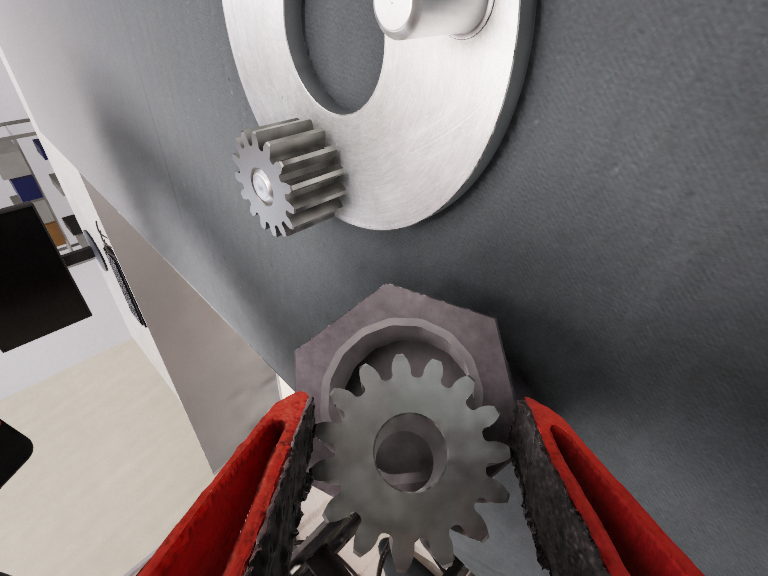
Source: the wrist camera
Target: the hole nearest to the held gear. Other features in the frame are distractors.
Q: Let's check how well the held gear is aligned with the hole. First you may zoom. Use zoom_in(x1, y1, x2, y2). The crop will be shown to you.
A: zoom_in(260, 226, 610, 576)
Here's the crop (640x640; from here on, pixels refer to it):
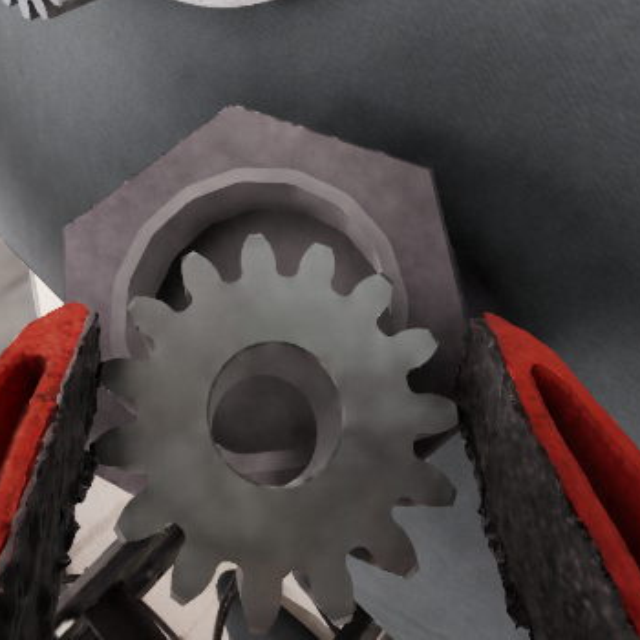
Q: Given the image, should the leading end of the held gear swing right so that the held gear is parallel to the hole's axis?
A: Yes
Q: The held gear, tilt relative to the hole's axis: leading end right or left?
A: Left
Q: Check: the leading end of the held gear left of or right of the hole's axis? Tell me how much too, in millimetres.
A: Right, 2.5 mm
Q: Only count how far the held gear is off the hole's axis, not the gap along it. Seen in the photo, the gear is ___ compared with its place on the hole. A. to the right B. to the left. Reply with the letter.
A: A
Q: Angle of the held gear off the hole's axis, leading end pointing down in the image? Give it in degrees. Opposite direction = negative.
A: +1
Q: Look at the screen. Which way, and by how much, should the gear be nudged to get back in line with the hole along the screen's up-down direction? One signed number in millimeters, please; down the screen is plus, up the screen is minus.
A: -19.1 mm
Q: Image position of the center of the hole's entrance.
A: [253, 307]
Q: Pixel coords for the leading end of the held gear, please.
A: [264, 430]
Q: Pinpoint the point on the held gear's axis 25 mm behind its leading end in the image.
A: [275, 412]
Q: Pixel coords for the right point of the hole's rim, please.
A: [390, 301]
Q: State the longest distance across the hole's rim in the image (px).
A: 274 px
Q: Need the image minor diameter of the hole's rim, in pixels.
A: 263 px
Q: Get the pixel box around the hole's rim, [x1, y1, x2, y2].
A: [125, 181, 390, 452]
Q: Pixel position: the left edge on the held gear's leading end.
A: [115, 429]
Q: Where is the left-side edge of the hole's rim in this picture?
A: [124, 312]
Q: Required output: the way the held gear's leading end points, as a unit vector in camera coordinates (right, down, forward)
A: [-0.01, 0.45, 0.89]
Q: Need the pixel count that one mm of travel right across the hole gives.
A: 6.0
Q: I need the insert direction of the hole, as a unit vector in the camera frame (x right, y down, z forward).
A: [0.19, 0.43, 0.88]
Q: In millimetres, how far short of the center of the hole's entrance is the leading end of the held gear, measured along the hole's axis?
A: Hard to tell from nearly end-on: about 0 to 12 mm. A look from the side would settle it.
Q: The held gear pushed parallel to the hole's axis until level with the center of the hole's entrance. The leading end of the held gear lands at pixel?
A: [271, 433]
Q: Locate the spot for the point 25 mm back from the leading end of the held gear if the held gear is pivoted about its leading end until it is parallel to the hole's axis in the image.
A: [231, 416]
